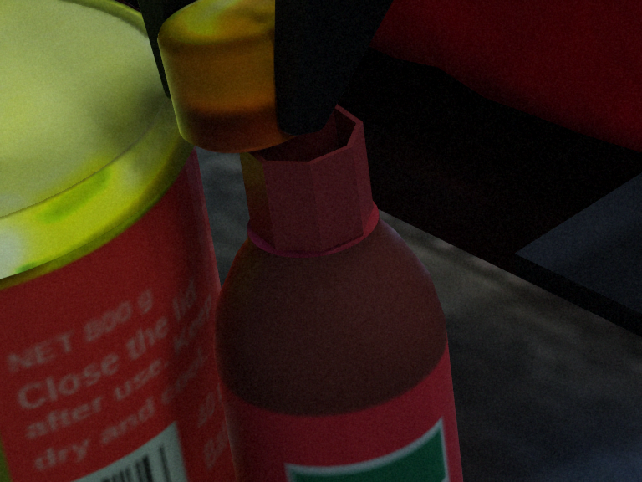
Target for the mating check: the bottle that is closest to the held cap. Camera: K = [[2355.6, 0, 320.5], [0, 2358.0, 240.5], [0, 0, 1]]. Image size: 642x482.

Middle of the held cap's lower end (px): (253, 121)
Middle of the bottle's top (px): (300, 133)
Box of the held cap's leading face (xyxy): [182, 87, 324, 156]
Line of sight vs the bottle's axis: 60 degrees
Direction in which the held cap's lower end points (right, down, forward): [0.19, 0.86, 0.48]
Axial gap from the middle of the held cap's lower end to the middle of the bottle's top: 2.2 mm
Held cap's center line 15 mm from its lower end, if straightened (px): (244, 63)
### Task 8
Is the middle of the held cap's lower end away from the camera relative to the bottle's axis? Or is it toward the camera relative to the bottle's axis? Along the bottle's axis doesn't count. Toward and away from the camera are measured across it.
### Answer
Away
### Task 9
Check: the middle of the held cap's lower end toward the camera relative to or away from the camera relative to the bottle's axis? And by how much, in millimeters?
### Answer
4.8 mm away
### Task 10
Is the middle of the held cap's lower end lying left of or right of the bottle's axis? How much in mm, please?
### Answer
10.2 mm left
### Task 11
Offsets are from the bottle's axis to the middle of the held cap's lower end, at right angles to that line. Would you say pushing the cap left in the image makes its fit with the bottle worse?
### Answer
Yes
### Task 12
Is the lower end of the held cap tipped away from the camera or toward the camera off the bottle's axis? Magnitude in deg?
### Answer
4 degrees toward
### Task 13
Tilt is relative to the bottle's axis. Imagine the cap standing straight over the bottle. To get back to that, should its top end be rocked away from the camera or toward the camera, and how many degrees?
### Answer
Toward the camera, 4 degrees.
